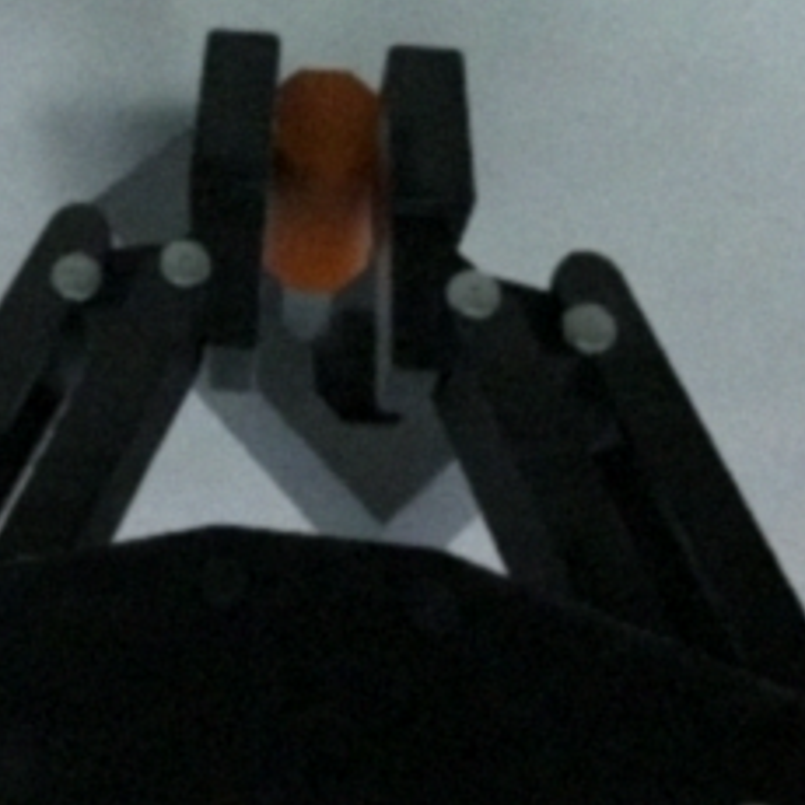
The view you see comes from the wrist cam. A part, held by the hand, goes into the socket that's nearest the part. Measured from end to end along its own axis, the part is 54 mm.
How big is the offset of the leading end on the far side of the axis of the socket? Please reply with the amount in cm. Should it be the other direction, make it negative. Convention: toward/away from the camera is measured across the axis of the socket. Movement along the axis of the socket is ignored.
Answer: 0.36
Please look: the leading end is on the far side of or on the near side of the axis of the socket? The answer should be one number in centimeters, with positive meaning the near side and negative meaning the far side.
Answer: -0.36
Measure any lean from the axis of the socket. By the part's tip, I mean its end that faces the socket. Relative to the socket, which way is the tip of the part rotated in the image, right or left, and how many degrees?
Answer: Left, 5 degrees
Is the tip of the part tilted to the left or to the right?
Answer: The tip is tilted to the left.
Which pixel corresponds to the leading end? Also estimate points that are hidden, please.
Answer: [303, 334]
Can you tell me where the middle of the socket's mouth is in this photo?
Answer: [368, 364]
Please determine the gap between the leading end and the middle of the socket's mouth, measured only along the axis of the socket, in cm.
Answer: 0.22 cm
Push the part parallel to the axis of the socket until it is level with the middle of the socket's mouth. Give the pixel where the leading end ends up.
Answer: [304, 341]
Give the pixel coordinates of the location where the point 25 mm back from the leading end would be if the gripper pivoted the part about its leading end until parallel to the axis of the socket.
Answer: [293, 246]
